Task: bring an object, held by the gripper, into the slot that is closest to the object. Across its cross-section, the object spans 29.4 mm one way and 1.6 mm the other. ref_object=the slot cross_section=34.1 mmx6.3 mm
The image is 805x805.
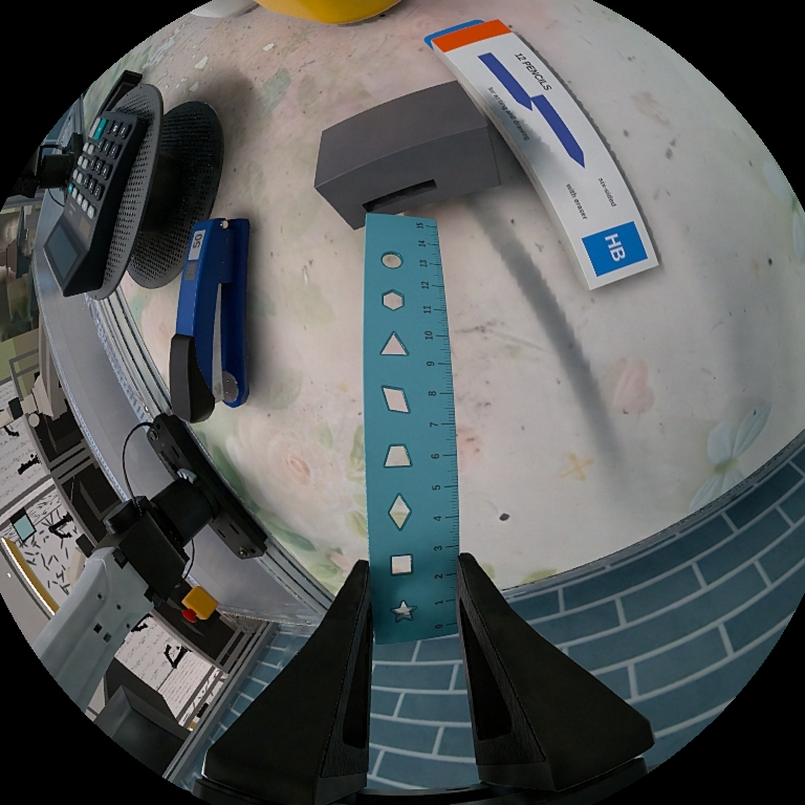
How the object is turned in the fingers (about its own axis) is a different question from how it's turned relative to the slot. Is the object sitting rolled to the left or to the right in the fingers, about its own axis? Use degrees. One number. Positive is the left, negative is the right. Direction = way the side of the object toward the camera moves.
-10
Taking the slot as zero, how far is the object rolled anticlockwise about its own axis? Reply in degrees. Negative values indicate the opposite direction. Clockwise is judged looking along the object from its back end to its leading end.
-32
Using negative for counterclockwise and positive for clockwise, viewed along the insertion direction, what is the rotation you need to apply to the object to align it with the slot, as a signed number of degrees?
-32°
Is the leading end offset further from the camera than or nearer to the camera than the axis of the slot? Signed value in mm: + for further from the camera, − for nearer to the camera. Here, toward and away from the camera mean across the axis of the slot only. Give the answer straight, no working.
-0.1
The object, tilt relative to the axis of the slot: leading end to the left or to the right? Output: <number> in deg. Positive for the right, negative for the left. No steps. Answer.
+4
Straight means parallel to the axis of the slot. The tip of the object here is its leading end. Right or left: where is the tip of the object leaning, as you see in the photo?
right
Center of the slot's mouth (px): (399, 195)
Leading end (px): (401, 216)
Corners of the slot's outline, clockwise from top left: (361, 204), (433, 178), (438, 188), (367, 212)
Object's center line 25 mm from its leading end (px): (403, 262)
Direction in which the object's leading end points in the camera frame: [-0.03, -0.98, 0.17]
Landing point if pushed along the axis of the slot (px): (398, 195)
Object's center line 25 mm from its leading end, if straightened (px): (407, 262)
